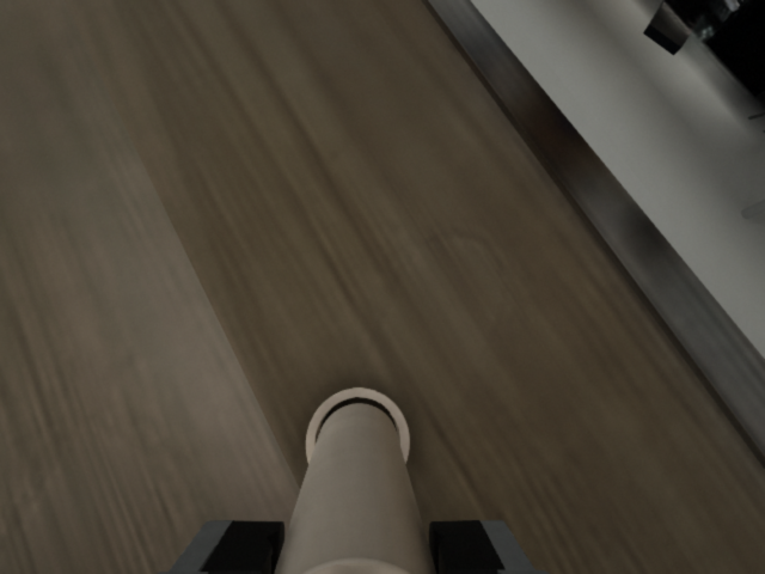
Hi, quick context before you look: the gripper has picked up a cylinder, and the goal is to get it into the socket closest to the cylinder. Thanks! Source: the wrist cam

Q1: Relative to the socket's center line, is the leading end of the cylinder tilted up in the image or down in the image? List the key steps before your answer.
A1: Leading end at (357, 443)
50 mm back along its center line: (355, 519)
If it were straight, that would be at (357, 471)
The difference has a component of 49.8 px down in the image
At about 4.59 px/mm, that's 49.8 / 4.59 = 10.8 mm
Its tail end leans asin(10.8 / 50) = 12° that way, so its leading end points up in the image
Answer: up
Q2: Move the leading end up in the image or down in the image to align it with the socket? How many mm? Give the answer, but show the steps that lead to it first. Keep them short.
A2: Leading end at (357, 443), socket at (357, 442)
Gap along the axis ≈ 7.2 mm
Pushed straight in, it lands at (357, 440)
Its miss has a component of 1.2 px up in the image
Scale that way ≈ 2.78 px/mm
Offset = 1.2 / 2.78 = 0.4 mm
Answer: 0.4 mm down
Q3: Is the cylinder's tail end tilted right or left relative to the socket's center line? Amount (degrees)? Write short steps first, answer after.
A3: Leading end at (357, 443)
50 mm back along its center line: (355, 519)
If it were straight, that would be at (357, 471)
The difference has a component of 1.7 px left
At about 4.17 px/mm, that's 1.7 / 4.17 = 0.4 mm
Its tail end leans asin(0.4 / 50) = 0° that way
Answer: 0°
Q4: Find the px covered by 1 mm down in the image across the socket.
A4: 2.8
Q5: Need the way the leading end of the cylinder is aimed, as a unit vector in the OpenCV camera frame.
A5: [-0.05, 0.04, 1.00]
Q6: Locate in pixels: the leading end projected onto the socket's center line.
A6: (357, 444)
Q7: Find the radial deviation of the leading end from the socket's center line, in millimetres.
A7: 0.4
